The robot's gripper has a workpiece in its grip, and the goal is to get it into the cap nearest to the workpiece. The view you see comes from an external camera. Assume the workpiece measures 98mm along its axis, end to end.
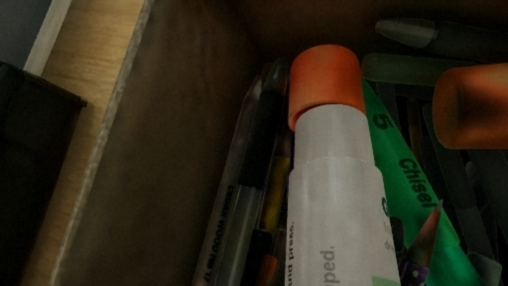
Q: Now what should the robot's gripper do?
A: Swing the workpiece's back end 7° away from the camera, pivoting on its leading end. Shift the workpiece 1.5 mm left and 2.8 mm away from the camera. Then push it straight in.
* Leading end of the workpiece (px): x=330, y=127
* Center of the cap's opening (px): x=325, y=123
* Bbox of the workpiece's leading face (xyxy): [295, 104, 368, 146]
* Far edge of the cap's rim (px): x=326, y=139
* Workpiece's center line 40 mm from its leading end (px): x=338, y=252
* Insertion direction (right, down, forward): [0.09, -0.89, 0.45]
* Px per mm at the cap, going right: 2.9
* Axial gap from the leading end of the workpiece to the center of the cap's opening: 3.6 mm
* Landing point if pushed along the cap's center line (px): x=330, y=118
